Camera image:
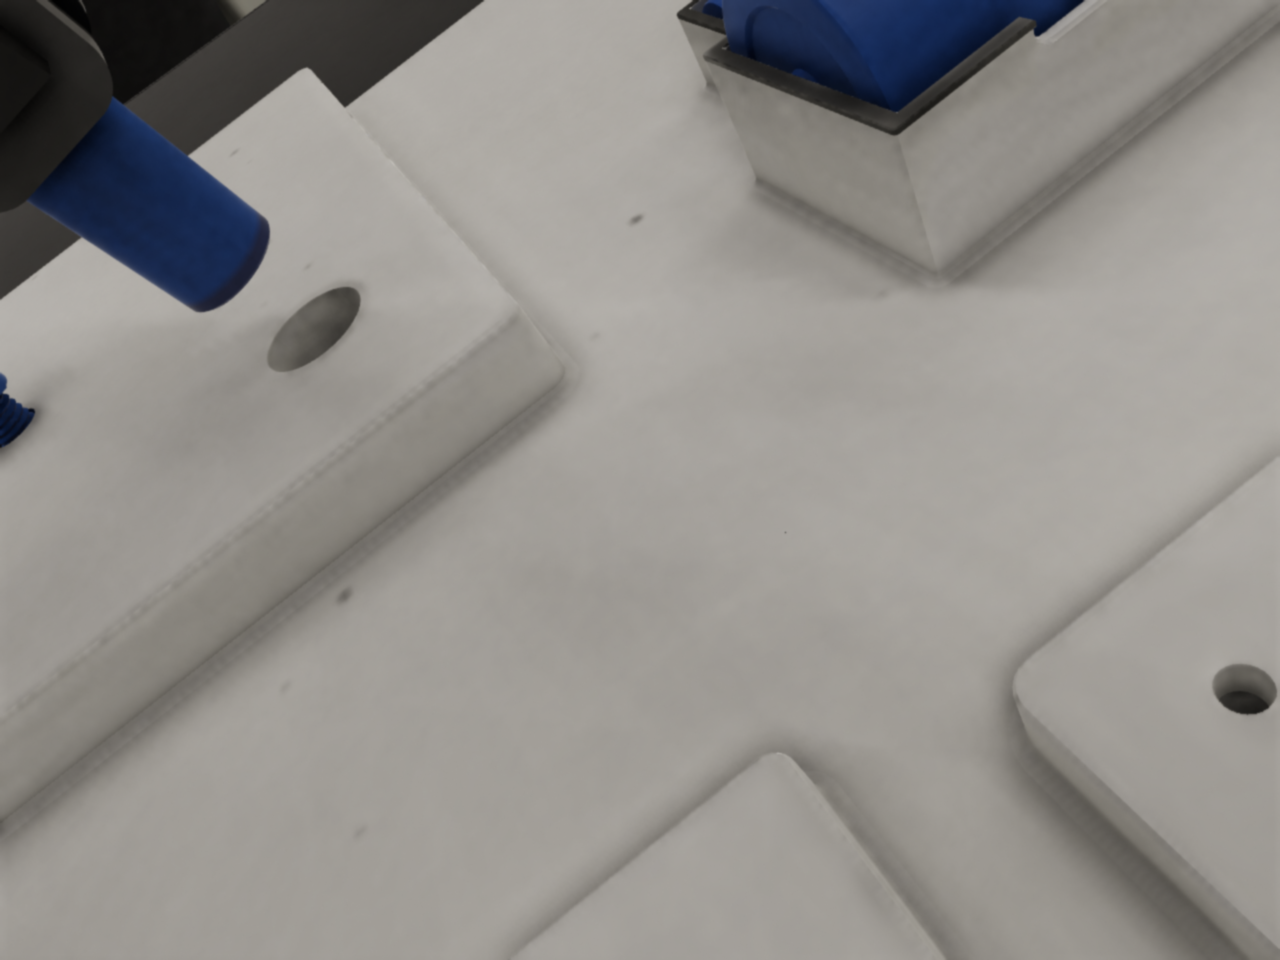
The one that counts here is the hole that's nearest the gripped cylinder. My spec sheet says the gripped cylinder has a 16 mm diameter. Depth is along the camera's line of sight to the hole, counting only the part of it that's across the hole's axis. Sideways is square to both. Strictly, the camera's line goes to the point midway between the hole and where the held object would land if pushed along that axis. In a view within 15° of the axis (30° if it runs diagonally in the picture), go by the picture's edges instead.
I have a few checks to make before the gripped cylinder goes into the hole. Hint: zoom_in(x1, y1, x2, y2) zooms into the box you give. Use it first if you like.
zoom_in(10, 50, 420, 460)
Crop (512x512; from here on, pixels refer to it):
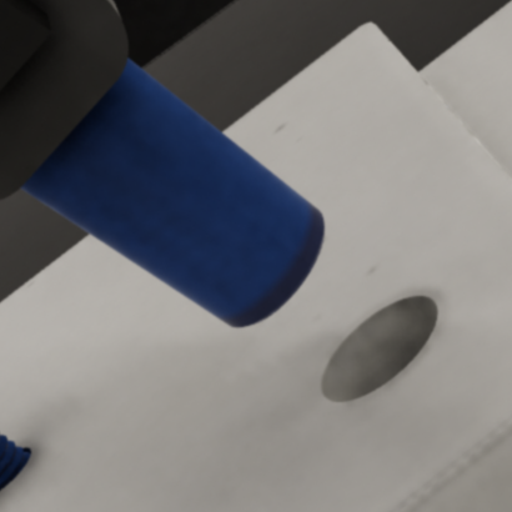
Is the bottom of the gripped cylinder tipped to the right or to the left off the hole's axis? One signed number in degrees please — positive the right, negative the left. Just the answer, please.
9
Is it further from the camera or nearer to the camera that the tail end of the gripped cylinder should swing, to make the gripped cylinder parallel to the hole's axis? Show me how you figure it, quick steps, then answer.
If it were straight, the gripped cylinder would be seen about 71° from end-on
It's seen about 68° from end-on
Its tail end leans 71 - 68 = 3° nearer to the camera, so its bottom points further from the camera
So: further
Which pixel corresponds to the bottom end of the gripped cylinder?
(276, 269)
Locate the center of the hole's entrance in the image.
(378, 347)
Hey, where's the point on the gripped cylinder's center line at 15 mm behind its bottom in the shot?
(151, 178)
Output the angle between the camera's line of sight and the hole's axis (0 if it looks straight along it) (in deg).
66
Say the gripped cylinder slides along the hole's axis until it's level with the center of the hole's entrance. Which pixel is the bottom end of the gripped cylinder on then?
(365, 357)
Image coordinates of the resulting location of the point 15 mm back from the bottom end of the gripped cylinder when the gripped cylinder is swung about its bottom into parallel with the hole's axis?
(166, 159)
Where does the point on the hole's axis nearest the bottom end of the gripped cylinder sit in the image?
(290, 257)
